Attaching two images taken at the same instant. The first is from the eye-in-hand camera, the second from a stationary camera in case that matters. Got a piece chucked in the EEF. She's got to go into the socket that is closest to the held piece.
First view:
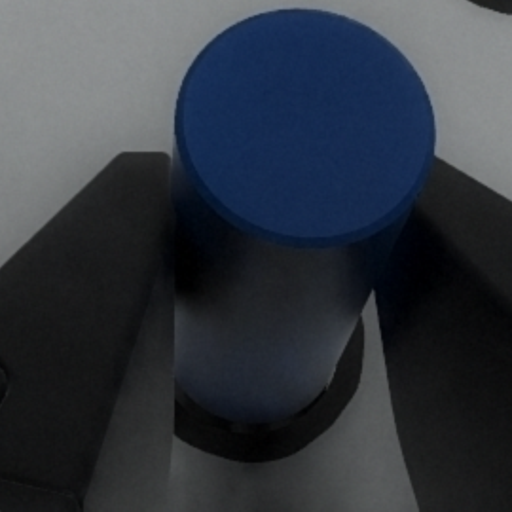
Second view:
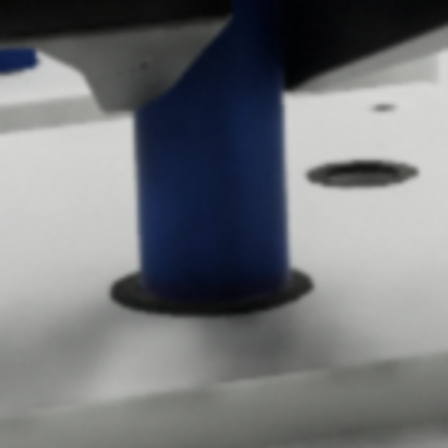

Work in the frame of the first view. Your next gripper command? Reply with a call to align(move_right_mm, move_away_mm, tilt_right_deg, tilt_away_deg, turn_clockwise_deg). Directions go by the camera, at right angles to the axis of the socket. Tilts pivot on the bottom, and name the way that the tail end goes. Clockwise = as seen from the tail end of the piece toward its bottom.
align(-0.4, -0.4, 0, 0, 0)

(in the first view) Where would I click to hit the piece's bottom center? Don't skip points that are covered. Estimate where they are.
(250, 334)

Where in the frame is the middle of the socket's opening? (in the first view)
(245, 337)

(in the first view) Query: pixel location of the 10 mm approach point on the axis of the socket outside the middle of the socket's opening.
(252, 306)

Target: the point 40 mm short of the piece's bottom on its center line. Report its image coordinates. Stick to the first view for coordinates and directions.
(289, 176)

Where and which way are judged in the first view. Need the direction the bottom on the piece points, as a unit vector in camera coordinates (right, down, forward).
[0.00, 0.49, 0.87]

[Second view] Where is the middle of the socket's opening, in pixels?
(212, 288)

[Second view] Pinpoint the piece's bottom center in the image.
(215, 285)

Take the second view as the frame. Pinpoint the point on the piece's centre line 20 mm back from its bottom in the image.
(207, 105)

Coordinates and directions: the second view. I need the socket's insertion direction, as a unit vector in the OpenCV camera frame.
[0.03, 0.96, 0.28]

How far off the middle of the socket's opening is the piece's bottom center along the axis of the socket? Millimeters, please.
0.2 mm

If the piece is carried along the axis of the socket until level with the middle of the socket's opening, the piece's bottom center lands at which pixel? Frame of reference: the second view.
(215, 287)

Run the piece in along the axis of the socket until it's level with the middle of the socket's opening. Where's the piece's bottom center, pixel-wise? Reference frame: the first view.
(250, 335)
